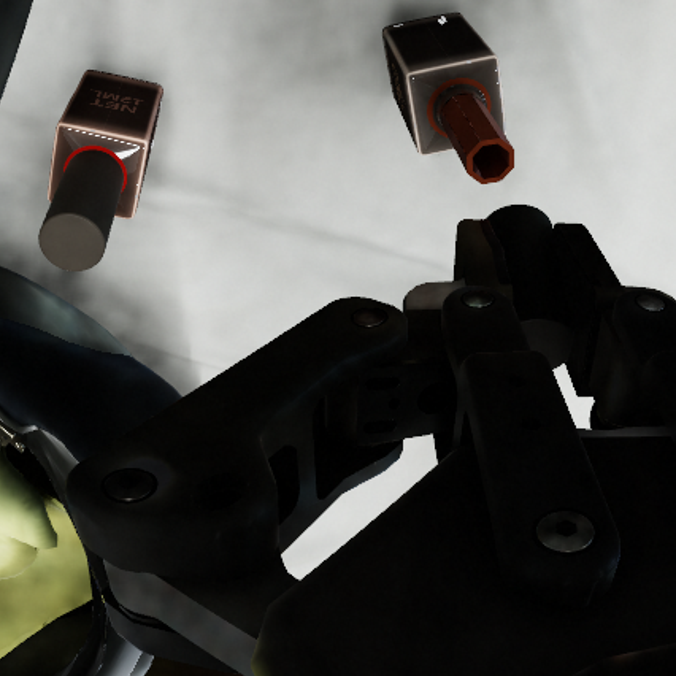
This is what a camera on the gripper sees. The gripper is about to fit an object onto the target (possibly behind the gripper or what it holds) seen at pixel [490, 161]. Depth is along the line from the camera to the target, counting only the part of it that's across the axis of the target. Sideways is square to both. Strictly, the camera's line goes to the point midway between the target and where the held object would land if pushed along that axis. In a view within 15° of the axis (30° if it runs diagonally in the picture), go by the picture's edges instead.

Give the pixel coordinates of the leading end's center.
(515, 232)

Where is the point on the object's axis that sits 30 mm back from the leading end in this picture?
(530, 330)

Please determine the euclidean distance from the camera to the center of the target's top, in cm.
19.1 cm

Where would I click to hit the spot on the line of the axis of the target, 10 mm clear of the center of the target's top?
(502, 181)

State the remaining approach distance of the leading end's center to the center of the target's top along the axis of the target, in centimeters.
2.00 cm

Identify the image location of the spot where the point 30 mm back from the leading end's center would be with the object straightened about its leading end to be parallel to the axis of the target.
(559, 313)

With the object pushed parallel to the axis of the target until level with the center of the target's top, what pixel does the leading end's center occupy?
(492, 190)

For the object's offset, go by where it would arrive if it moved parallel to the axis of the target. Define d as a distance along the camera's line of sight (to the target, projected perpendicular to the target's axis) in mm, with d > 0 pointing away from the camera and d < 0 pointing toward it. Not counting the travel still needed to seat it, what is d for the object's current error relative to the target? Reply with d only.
7.3

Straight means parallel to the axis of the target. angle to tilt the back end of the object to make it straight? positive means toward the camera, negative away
+2°

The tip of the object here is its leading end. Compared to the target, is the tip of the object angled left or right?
Right.

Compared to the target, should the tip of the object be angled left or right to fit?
Left.
